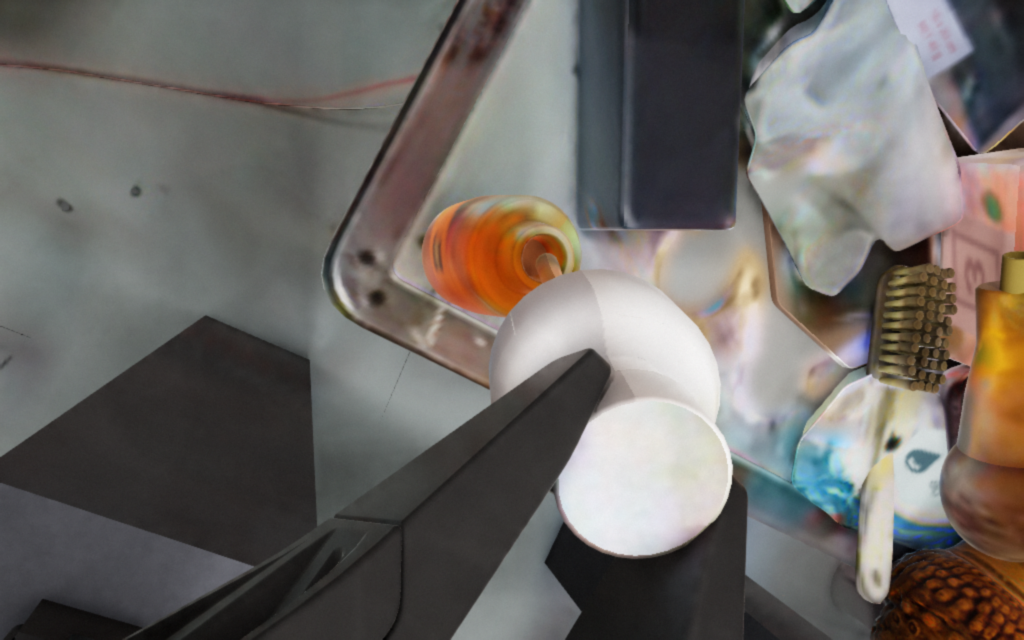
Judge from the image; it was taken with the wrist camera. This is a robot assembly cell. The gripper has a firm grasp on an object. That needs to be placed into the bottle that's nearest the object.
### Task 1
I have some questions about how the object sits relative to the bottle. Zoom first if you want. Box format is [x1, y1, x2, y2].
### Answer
[450, 180, 600, 330]
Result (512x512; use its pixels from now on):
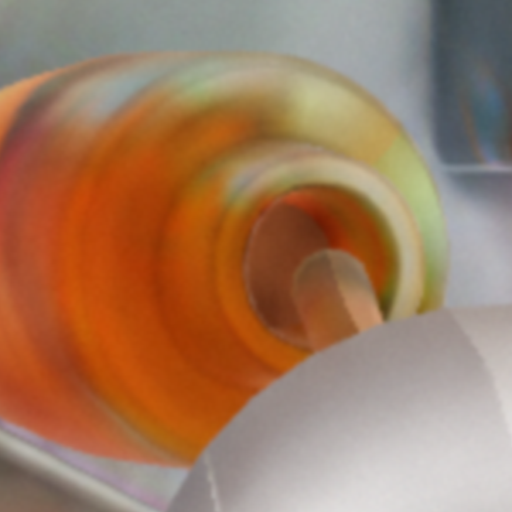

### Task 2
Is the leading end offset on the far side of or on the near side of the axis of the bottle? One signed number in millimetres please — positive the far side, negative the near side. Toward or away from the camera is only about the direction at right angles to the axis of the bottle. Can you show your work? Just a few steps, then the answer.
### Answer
Leading end at [329, 286], bottle at [323, 268]
Gap along the axis ≈ 7.0 mm
Pushed straight in, it lands at [304, 284]
Its miss has a component of 17.8 px to the near side
Scale that way ≈ 10.49 px/mm
Offset = 17.8 / 10.49 = 1.7 mm
So: -1.7

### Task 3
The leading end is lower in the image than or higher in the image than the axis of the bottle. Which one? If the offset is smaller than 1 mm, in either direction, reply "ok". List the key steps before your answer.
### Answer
Leading end at [329, 286], bottle at [323, 268]
Gap along the axis ≈ 7.0 mm
Pushed straight in, it lands at [304, 284]
Its miss has a component of 17.3 px toward the bottom of the picture
Scale that way ≈ 11.12 px/mm
Offset = 17.3 / 11.12 = 1.6 mm
So: Lower

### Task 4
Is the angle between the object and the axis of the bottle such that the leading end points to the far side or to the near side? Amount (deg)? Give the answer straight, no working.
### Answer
13° to the far side

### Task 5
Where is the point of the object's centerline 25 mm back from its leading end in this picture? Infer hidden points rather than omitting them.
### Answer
[359, 347]

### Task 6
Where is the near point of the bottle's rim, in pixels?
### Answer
[245, 263]

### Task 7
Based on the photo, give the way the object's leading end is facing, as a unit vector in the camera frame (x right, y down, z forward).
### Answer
[-0.05, -0.27, 0.96]

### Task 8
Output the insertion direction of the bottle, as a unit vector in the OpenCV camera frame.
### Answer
[-0.28, -0.10, 0.95]

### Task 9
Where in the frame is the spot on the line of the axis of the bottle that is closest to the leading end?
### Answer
[349, 269]

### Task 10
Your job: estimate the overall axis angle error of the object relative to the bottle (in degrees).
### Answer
17
